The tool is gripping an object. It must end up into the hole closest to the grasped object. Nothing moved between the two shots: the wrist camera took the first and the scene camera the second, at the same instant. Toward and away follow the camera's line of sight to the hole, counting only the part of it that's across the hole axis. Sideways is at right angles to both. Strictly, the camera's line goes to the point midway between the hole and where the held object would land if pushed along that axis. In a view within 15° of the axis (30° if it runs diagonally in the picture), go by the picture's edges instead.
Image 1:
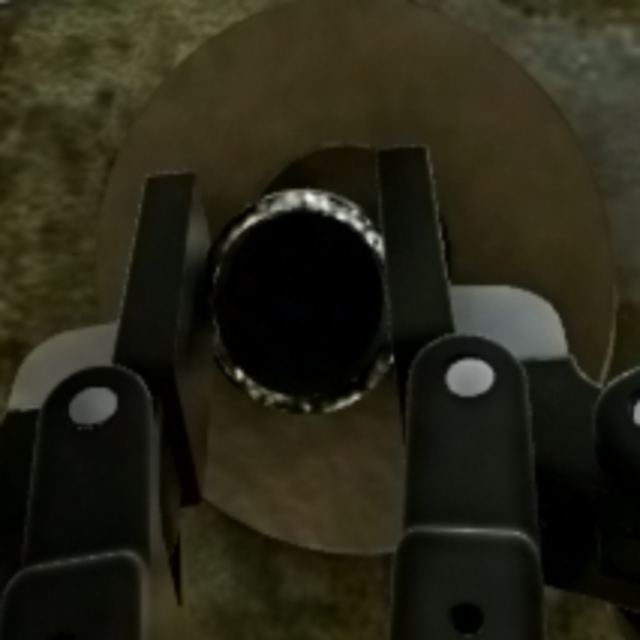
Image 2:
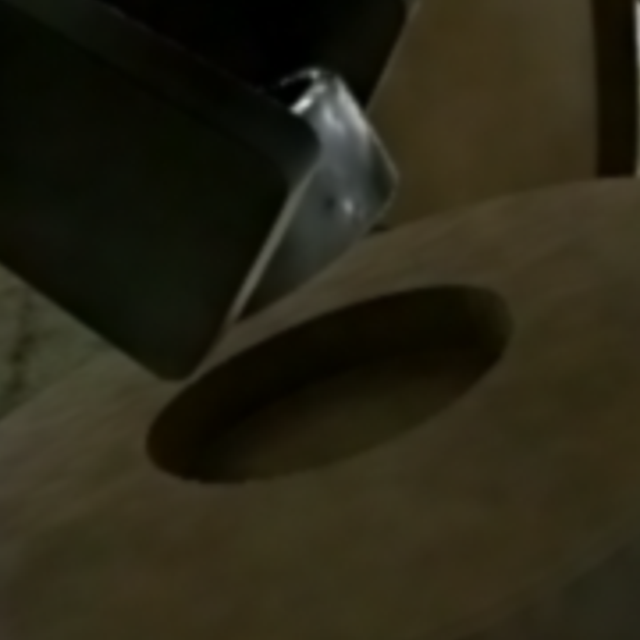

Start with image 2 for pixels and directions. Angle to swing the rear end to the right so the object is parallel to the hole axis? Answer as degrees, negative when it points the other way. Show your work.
Leading end at (260,254)
10 mm back along its center line: (204,161)
If it were straight, that would be at (221,151)
The difference has a component of 19.1 px to the left
At about 11.36 px/mm, that's 19.1 / 11.36 = 1.7 mm
Its rear end leans asin(1.7 / 10) = 10° that way, so its leading end points to the right
=> 10

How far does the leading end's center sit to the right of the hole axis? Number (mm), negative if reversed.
-2.1

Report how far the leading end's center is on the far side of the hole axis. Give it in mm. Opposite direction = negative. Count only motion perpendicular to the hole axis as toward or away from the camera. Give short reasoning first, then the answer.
Leading end at (260,254), hole at (327,375)
Gap along the axis ≈ 10.9 mm
Pushed straight in, it lands at (297,362)
Its miss has a component of 22.6 px further from the camera
Scale that way ≈ 3.94 px/mm
Offset = 22.6 / 3.94 = 5.7 mm
=> 5.7
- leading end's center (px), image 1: (305,291)
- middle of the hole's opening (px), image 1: (340,253)
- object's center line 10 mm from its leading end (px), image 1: (301,300)
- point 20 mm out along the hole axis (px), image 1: (314,251)
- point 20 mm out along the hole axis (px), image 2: (251,160)
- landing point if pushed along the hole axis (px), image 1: (320,290)

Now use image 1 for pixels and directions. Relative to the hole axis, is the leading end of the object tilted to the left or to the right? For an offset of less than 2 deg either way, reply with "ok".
left
